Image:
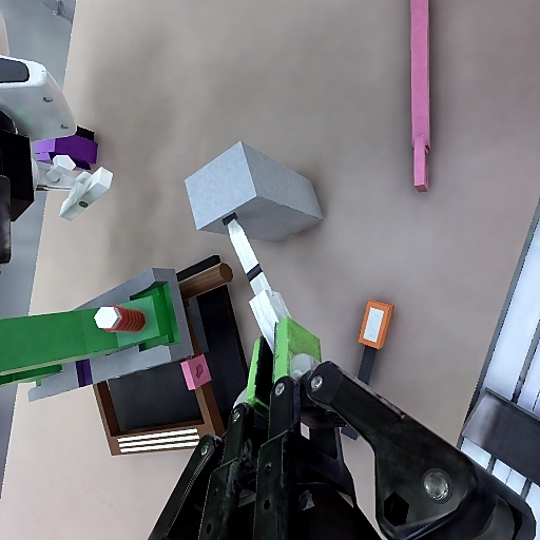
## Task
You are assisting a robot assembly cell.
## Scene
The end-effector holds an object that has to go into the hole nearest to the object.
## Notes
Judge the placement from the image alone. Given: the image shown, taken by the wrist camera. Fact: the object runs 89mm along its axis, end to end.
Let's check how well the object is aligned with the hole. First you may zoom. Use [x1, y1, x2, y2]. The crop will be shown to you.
[160, 180, 300, 320]
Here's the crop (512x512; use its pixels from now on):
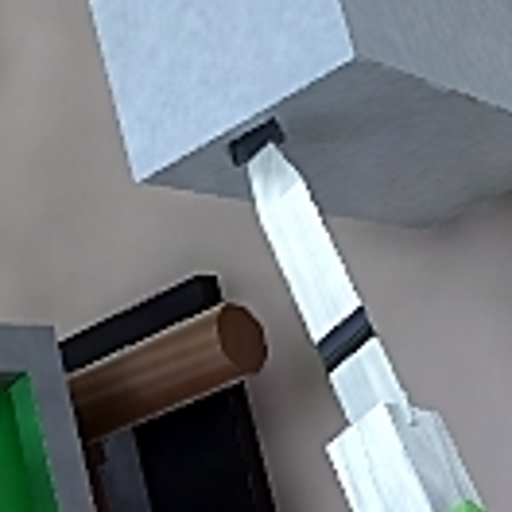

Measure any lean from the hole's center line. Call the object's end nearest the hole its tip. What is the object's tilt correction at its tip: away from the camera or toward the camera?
The tip needs 17.6° toward the camera.

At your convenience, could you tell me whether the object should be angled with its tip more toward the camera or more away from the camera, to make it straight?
Toward

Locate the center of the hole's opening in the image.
[254, 143]

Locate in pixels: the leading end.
[262, 160]

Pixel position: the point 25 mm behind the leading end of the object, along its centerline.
[313, 273]

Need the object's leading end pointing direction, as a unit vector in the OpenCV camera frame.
[-0.39, -0.79, 0.47]

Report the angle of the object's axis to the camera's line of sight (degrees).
52.1°

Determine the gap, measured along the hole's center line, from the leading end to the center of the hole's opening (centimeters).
0.34 cm

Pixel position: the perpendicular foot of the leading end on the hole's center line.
[259, 161]

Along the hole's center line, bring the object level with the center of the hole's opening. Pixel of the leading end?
[257, 142]
